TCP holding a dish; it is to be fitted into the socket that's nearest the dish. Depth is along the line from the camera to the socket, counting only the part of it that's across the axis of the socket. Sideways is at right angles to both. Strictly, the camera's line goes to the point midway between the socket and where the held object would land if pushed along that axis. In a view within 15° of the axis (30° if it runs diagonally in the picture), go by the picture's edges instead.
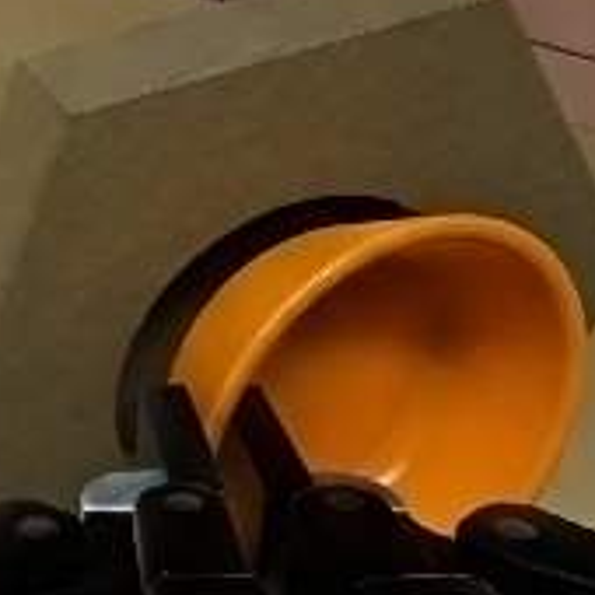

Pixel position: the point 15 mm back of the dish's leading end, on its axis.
[353, 416]
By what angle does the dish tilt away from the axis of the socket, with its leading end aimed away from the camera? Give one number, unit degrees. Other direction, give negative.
2
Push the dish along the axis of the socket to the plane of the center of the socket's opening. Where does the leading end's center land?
[286, 365]
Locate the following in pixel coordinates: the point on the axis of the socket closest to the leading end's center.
[310, 391]
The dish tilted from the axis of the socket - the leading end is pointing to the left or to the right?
left
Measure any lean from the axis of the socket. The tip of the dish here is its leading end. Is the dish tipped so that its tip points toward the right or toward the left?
Its tip points toward the left.
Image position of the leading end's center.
[302, 382]
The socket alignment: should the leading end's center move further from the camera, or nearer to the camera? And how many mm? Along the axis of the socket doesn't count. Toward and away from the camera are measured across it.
3.2 mm further
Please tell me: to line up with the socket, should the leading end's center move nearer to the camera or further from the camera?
further
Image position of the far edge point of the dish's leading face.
[376, 464]
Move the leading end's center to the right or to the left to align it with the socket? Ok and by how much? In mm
0.1 mm right
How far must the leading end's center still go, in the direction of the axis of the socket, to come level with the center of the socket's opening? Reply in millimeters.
6.2 mm
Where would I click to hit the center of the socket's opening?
[295, 374]
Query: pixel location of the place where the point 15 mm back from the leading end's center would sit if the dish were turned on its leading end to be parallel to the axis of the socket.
[343, 428]
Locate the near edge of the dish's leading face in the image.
[214, 286]
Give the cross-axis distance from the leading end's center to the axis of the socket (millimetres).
3.2
